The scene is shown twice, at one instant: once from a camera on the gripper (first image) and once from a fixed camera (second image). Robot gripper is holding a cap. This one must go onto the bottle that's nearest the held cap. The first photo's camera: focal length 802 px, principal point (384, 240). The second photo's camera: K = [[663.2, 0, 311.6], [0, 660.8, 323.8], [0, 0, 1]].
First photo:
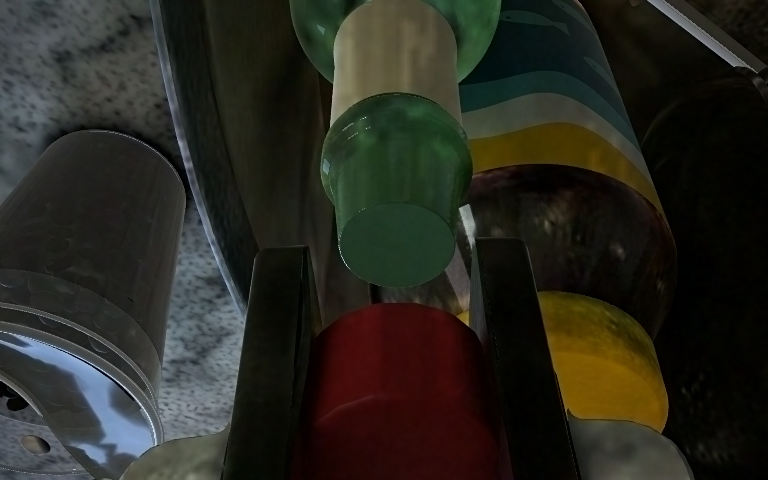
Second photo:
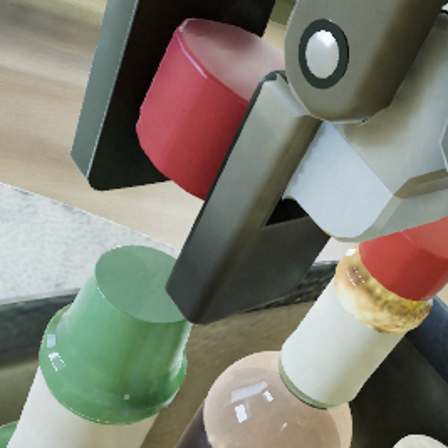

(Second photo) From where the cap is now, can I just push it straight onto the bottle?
No. Swing the cap's tail end 3.8° left and 2.4° to the near side, pivoting on its leading end. Move the cap 1.3 mm left and 1.4 mm to the near side. Then slide it straight on.
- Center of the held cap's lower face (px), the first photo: (396, 370)
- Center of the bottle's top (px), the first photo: (396, 247)
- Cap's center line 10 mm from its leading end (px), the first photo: (398, 433)
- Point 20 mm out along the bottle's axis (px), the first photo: (396, 349)
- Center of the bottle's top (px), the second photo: (149, 282)
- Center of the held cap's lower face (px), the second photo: (215, 160)
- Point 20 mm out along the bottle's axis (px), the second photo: (191, 188)
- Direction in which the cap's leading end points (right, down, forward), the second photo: [-0.52, 0.63, 0.57]
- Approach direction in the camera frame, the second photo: [-0.46, 0.64, 0.62]
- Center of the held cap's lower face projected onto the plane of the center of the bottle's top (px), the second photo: (159, 280)
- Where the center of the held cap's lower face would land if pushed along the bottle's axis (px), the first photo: (396, 237)
